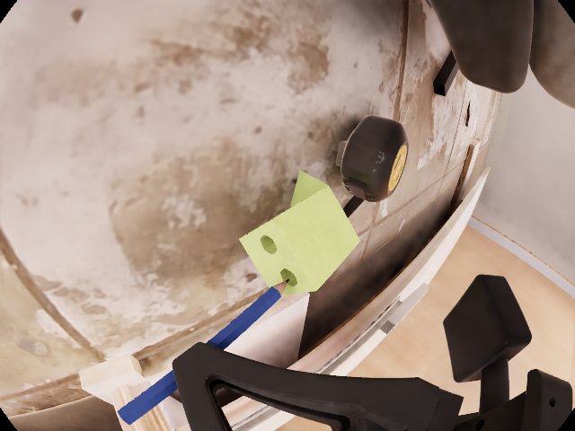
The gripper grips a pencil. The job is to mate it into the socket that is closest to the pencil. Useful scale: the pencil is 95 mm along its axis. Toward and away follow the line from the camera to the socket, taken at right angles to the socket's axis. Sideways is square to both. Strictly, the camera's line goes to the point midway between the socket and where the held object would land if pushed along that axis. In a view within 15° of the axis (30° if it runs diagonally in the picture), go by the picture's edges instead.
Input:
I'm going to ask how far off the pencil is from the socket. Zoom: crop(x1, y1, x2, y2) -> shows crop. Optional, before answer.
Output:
crop(220, 230, 320, 330)
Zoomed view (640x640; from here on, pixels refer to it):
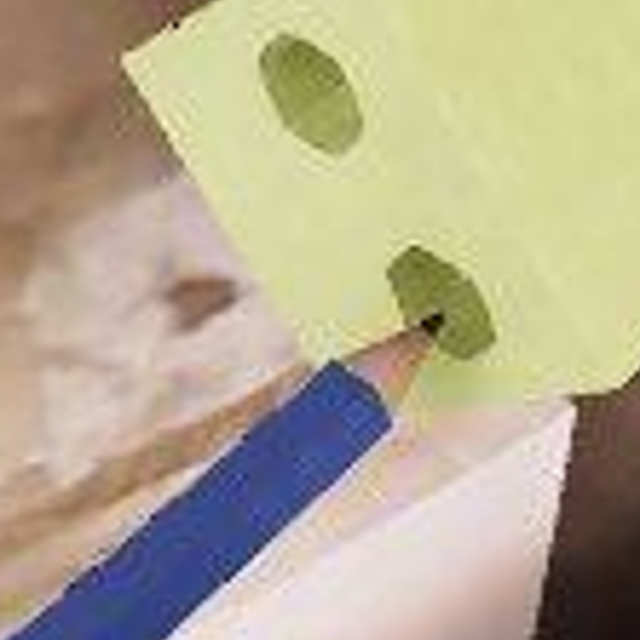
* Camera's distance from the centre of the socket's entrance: 11.9 cm
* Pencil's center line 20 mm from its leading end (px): (268, 477)
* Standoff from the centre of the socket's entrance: 2.0 mm
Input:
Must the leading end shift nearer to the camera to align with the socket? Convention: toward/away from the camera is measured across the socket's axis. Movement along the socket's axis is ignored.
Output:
No
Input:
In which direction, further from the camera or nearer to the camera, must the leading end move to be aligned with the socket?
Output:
Further
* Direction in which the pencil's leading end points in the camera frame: [0.60, -0.41, 0.68]
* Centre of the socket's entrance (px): (440, 304)
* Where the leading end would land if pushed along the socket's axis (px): (462, 298)
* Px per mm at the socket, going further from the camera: 7.2
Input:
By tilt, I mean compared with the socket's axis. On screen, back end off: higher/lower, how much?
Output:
Lower, 2°
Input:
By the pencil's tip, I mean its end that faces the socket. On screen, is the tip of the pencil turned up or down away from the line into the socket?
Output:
up
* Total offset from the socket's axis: 2.9 mm
